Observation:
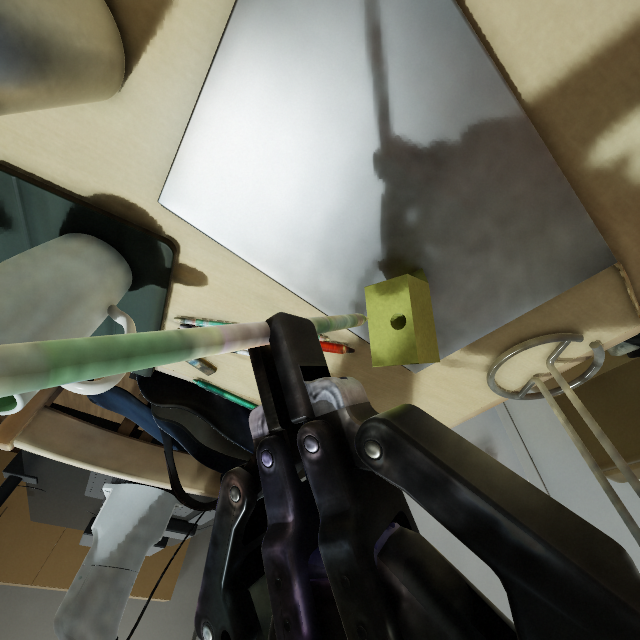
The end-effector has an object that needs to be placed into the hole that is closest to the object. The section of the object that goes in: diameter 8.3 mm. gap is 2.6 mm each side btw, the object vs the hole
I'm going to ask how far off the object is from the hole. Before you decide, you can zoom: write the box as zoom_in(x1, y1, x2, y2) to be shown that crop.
zoom_in(330, 270, 430, 370)
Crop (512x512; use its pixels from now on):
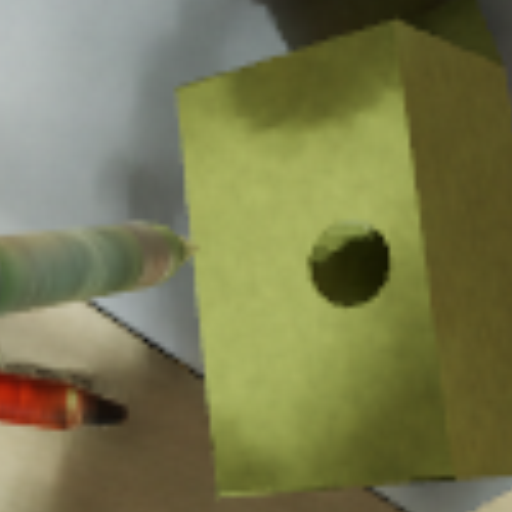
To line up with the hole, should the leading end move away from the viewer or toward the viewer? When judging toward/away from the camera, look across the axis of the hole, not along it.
Toward
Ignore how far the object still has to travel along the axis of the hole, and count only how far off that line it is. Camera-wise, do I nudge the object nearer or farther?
nearer
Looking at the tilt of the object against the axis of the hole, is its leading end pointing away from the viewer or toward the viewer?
Away
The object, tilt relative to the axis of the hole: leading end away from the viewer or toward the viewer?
Away
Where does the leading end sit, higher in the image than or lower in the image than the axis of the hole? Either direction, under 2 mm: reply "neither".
neither
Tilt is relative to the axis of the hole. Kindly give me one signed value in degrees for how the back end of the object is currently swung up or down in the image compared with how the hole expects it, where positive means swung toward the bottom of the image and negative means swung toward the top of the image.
+6°
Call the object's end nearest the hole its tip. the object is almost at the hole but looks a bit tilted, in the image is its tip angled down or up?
its tip is angled up.
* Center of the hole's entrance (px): (348,263)
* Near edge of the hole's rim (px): (390,269)
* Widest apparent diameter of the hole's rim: 90 px
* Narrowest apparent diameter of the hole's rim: 80 px
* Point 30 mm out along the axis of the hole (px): (242,245)
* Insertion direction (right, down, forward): [0.69, 0.08, 0.72]
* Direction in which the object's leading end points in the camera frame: [0.49, -0.05, 0.87]
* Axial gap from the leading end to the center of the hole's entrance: 34.2 mm
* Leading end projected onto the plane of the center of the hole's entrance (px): (318,267)
